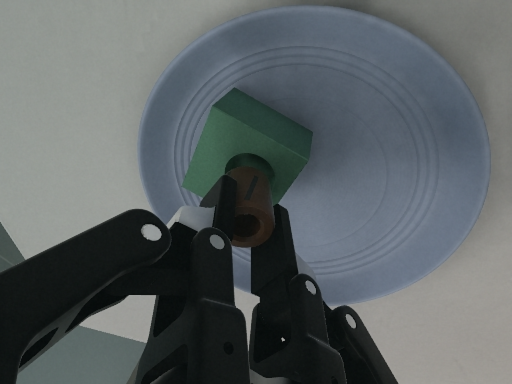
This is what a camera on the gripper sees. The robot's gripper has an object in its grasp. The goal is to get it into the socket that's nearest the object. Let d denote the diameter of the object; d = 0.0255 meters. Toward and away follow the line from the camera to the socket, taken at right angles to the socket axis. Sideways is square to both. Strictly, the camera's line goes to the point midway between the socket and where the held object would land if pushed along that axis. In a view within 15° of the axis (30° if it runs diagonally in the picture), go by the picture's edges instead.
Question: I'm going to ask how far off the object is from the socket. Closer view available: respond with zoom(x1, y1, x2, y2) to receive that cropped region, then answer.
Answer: zoom(190, 120, 330, 260)
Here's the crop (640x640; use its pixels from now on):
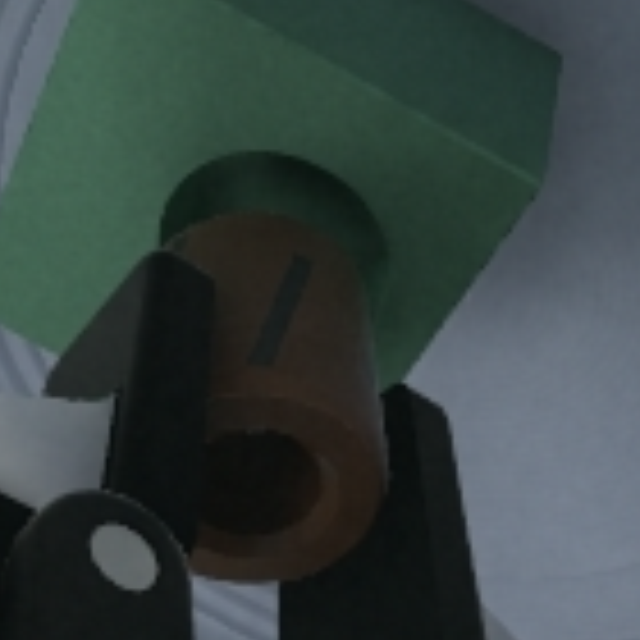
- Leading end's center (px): (252, 301)
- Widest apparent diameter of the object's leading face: 223 px
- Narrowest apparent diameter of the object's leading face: 184 px
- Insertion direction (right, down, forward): [0.22, -0.55, 0.81]
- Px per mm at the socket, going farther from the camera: 7.2
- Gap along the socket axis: 7.0 mm
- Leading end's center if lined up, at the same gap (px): (257, 291)
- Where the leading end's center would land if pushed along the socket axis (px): (267, 270)

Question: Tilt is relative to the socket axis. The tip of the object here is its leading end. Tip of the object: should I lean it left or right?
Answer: Right.

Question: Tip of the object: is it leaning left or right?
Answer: Left.
